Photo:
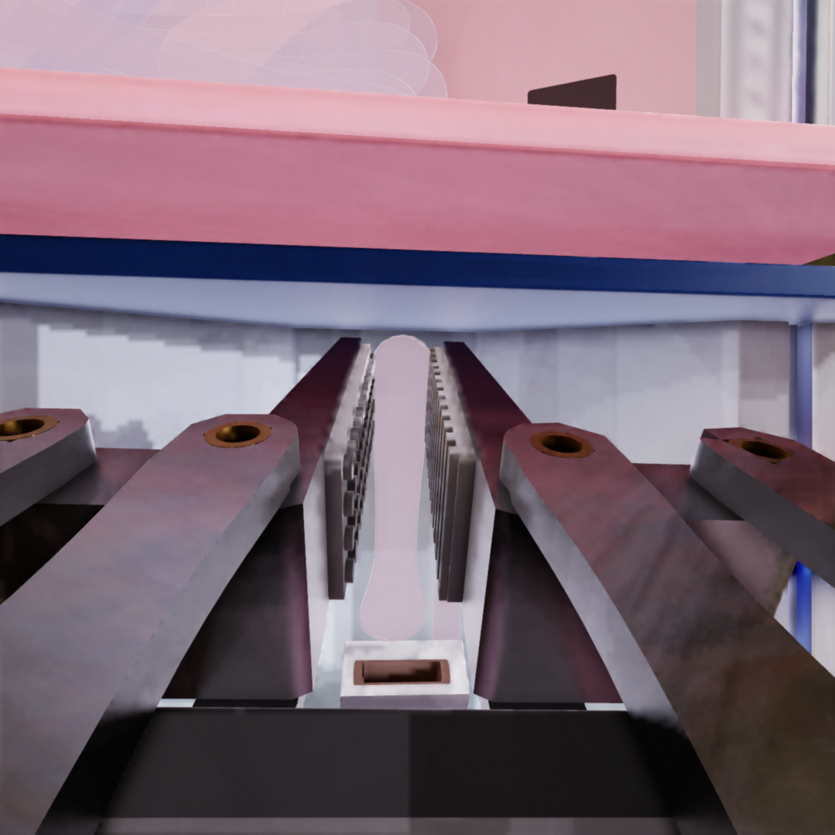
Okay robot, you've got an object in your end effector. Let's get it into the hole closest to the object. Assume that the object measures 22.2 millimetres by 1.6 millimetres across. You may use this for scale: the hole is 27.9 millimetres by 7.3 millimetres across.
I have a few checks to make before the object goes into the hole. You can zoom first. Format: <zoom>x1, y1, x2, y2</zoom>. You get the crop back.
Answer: <zoom>270, 450, 550, 730</zoom>
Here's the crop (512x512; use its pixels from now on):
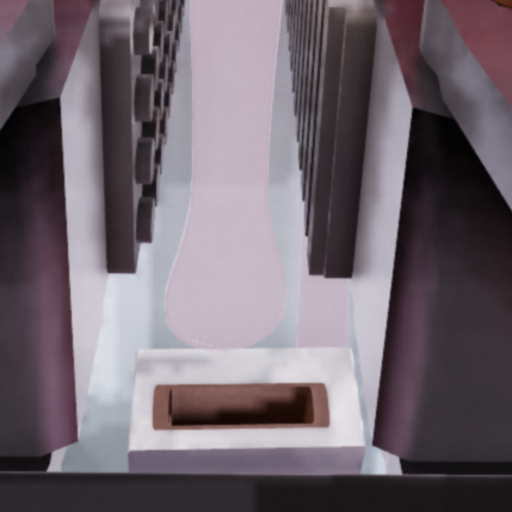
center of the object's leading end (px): (224, 348)
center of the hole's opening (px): (241, 405)
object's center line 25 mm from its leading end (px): (226, 276)
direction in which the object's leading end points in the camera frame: [-0.05, 0.79, 0.61]
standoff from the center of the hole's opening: 7.1 mm
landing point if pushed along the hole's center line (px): (222, 369)
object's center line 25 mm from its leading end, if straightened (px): (230, 265)
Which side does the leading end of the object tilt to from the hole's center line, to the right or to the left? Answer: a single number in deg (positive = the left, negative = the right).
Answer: -1.0
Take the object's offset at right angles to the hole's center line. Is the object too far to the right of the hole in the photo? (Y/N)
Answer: N
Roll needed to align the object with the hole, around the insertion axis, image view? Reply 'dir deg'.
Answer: cw 2.0
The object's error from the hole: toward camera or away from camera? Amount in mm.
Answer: Away from camera, 7.1 mm.
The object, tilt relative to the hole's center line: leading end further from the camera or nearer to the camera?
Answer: further
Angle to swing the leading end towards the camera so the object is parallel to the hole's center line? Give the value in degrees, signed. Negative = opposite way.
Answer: 5.4
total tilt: 5.4°
